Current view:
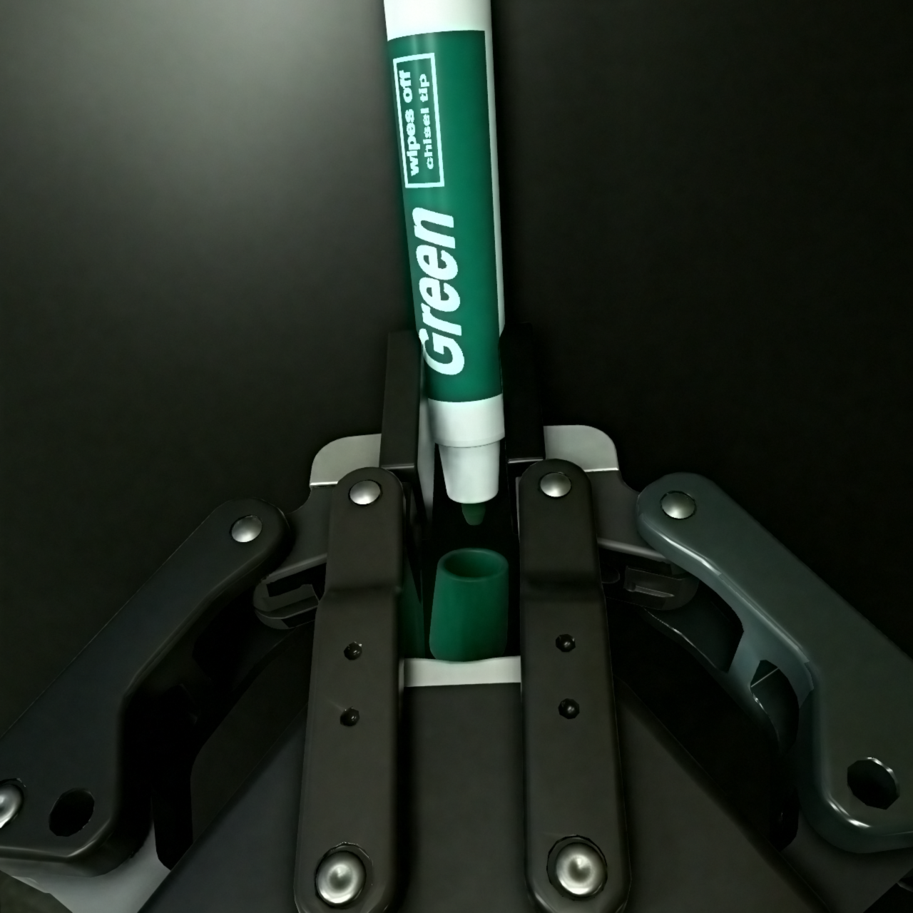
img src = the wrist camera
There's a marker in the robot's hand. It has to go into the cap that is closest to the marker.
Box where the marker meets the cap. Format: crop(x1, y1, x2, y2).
crop(320, 340, 630, 650)
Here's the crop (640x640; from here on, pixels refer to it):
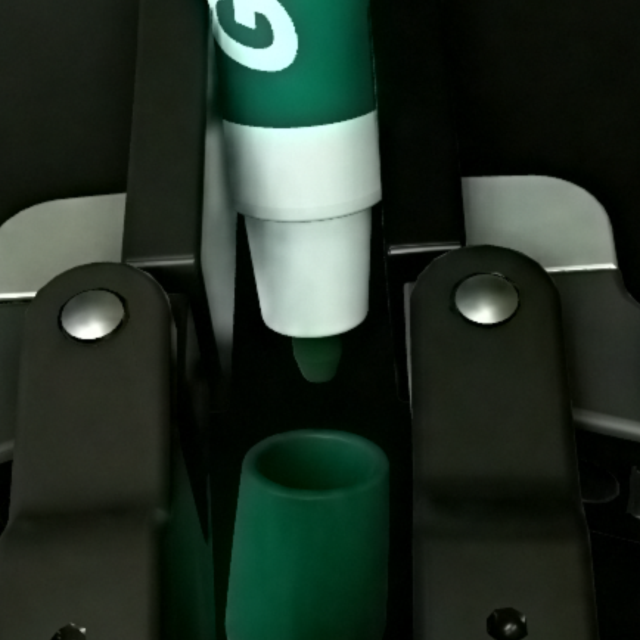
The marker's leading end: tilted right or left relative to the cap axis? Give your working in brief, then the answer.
Leading end at (319, 377)
30 mm back along its center line: (299, 106)
If it were straight, that would be at (320, 104)
The difference has a component of 20.8 px left
At about 10.07 px/mm, that's 20.8 / 10.07 = 2.1 mm
Its back end leans asin(2.1 / 30) = 4° that way, so its leading end points right
So: Right
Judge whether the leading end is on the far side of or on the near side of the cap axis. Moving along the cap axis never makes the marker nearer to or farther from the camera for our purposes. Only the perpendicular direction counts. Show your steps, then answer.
Leading end at (319, 377), cap at (315, 461)
Gap along the axis ≈ 11.7 mm
Pushed straight in, it lands at (319, 475)
Its miss has a component of 14.0 px to the near side
Scale that way ≈ 4.44 px/mm
Offset = 14.0 / 4.44 = 3.2 mm
So: Near side
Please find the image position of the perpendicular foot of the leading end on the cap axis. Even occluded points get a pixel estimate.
(315, 364)
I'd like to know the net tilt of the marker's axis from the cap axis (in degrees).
4 degrees
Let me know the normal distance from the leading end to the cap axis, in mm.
3.2 mm
